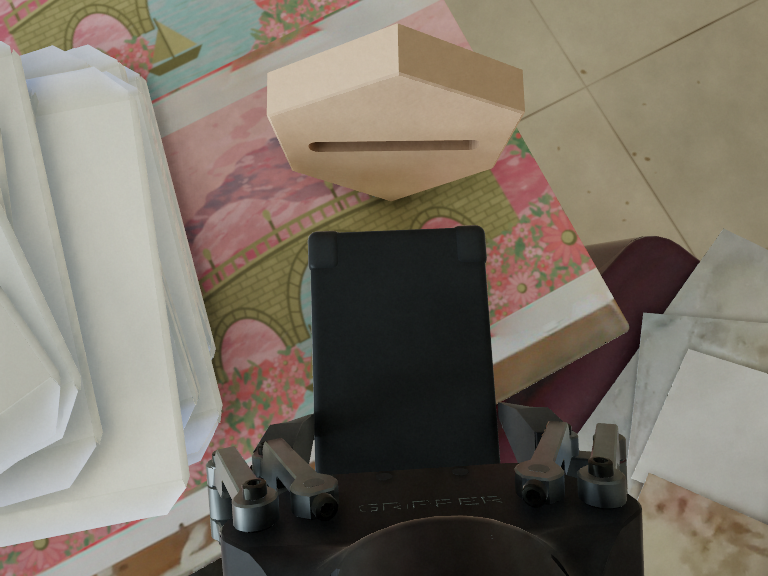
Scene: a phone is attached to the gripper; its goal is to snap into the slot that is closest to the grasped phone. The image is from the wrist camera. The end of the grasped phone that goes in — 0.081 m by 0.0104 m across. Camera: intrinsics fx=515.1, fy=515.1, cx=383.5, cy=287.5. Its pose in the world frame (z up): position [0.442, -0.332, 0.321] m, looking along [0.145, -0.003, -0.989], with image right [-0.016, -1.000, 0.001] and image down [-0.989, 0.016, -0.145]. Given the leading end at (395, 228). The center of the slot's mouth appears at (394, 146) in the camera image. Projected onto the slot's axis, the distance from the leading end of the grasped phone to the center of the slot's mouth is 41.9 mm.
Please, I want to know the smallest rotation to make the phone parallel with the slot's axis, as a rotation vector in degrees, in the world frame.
[0, 0, -2]
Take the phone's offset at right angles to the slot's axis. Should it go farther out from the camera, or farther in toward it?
Farther out from the camera, 4 mm.
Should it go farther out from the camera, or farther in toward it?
Farther out from the camera, 4 mm.
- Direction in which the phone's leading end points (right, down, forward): [-0.05, -0.99, 0.15]
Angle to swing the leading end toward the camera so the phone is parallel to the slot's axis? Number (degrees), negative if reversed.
0
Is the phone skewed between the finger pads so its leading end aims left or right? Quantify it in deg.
Right, 1°
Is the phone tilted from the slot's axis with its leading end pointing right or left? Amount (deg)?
Left, 2°
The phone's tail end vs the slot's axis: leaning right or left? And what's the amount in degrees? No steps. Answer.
Right, 2°
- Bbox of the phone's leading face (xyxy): [309, 222, 482, 234]
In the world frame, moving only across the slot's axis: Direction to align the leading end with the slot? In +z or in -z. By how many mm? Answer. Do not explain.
-z, 4 mm
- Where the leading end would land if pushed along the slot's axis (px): (394, 142)
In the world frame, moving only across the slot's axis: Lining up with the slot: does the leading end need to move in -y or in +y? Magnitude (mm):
0 mm
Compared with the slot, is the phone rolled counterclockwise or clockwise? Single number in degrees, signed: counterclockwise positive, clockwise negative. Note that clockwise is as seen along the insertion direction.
0
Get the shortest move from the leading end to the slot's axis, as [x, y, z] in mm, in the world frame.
[0.0, -0.1, -4.3]
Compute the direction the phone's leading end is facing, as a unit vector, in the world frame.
[1.00, 0.03, -0.01]
